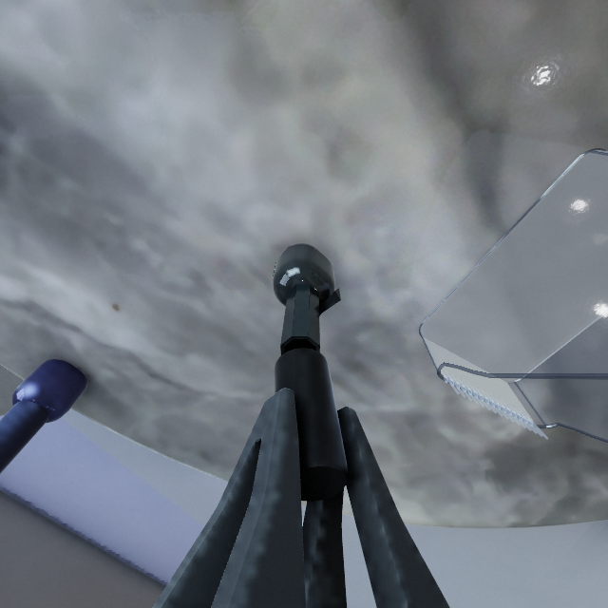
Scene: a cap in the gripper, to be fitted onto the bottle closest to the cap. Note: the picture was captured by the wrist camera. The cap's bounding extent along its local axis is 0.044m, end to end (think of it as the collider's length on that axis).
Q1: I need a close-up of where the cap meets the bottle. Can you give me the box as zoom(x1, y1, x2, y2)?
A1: zoom(240, 310, 490, 560)
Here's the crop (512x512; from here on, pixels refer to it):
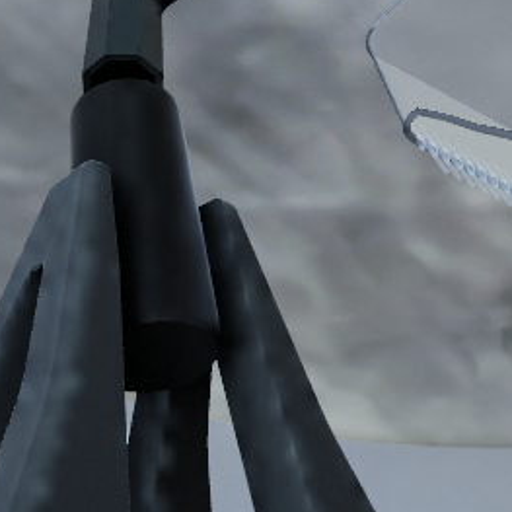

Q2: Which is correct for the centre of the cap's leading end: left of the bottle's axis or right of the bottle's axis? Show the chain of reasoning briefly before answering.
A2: Leading end at (124, 120), bottle at (122, 87)
Gap along the axis ≈ 4.0 mm
Pushed straight on, it lands at (125, 105)
Its miss has a component of 3.4 px right
Scale that way ≈ 5.34 px/mm
Offset = 3.4 / 5.34 = 0.6 mm
Final answer: right

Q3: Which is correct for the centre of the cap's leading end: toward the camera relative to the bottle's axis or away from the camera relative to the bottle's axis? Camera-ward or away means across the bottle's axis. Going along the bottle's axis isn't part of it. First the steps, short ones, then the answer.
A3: Leading end at (124, 120), bottle at (122, 87)
Gap along the axis ≈ 4.0 mm
Pushed straight on, it lands at (125, 105)
Its miss has a component of 18.7 px away from the camera
Scale that way ≈ 4.13 px/mm
Offset = 18.7 / 4.13 = 4.5 mm
Final answer: away

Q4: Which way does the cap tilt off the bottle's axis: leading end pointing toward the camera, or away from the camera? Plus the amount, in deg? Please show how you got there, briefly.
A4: Leading end at (124, 120)
30 mm back along its center line: (142, 264)
If it were straight, that would be at (117, 259)
The difference has a component of 4.7 px away from the camera
At about 4.42 px/mm, that's 4.7 / 4.42 = 1.1 mm
Its tail end leans asin(1.1 / 30) = 2° that way, so its leading end points toward the camera
Final answer: 2° toward

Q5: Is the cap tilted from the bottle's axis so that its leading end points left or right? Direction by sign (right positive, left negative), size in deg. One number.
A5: -7

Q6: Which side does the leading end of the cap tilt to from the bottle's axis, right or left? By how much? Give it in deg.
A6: 7° left

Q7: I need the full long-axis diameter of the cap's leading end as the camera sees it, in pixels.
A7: 111

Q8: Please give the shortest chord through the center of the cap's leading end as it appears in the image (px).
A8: 80
